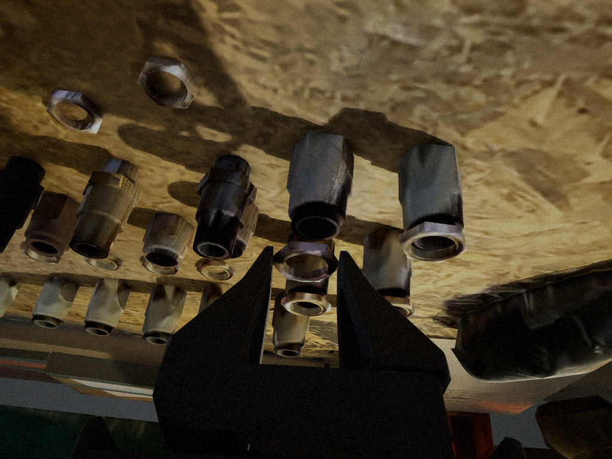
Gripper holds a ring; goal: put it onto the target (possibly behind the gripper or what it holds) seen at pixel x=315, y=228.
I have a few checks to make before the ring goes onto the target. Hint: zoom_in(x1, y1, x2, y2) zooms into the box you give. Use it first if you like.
zoom_in(240, 170, 370, 300)
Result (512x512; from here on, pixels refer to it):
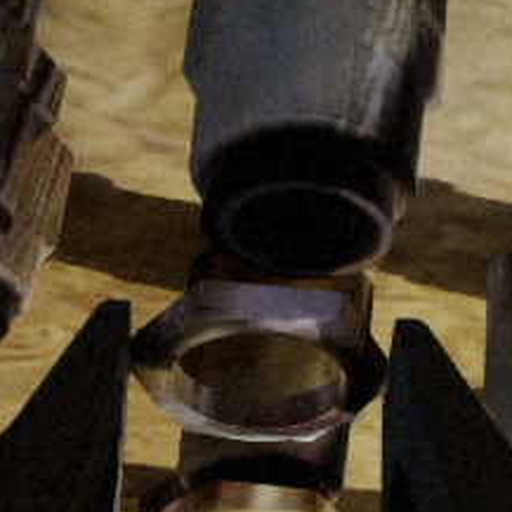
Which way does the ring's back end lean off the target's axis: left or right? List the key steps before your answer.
Leading end at (259, 352)
10 mm back along its center line: (255, 431)
If it were straight, that would be at (250, 434)
The difference has a component of 5.2 px right
At about 9.43 px/mm, that's 5.2 / 9.43 = 0.6 mm
Its back end leans asin(0.6 / 10) = 3° that way, so its leading end points left
=> Right
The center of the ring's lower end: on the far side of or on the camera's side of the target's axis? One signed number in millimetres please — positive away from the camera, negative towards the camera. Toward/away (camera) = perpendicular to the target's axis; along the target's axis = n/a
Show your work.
Leading end at (259, 352), target at (296, 230)
Gap along the axis ≈ 10.8 mm
Pushed straight on, it lands at (268, 268)
Its miss has a component of 41.2 px away from the camera
Scale that way ≈ 4.72 px/mm
Offset = 41.2 / 4.72 = 8.7 mm
=> 8.7
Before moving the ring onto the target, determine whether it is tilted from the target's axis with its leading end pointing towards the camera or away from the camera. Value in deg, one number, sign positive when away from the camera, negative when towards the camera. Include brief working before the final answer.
Leading end at (259, 352)
10 mm back along its center line: (255, 431)
If it were straight, that would be at (250, 434)
The difference has a component of 3.6 px towards the camera
At about 4.05 px/mm, that's 3.6 / 4.05 = 0.9 mm
Its back end leans asin(0.9 / 10) = 5° that way, so its leading end points away from the camera
=> 5
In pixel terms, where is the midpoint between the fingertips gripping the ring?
(259, 352)
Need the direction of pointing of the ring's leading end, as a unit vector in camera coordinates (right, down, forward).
[0.04, -0.80, 0.60]
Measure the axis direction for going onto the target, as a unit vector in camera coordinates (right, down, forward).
[0.10, -0.84, 0.53]
